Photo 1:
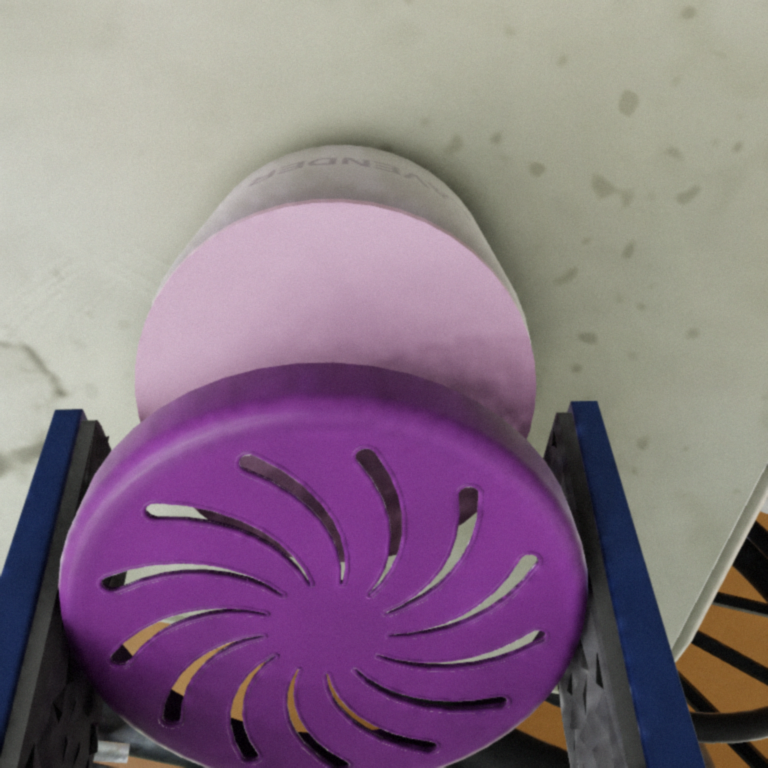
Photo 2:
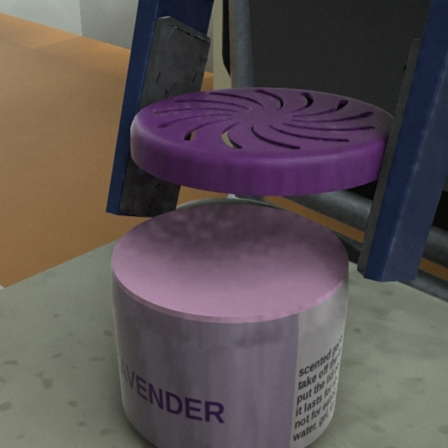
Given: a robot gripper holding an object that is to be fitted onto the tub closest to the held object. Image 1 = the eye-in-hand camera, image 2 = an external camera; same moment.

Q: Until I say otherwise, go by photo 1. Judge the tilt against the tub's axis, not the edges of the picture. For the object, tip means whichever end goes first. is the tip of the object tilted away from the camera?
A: no
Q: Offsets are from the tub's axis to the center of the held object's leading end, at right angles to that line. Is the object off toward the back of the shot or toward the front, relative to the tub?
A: Toward the back
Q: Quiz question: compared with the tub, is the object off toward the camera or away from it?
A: Away from it
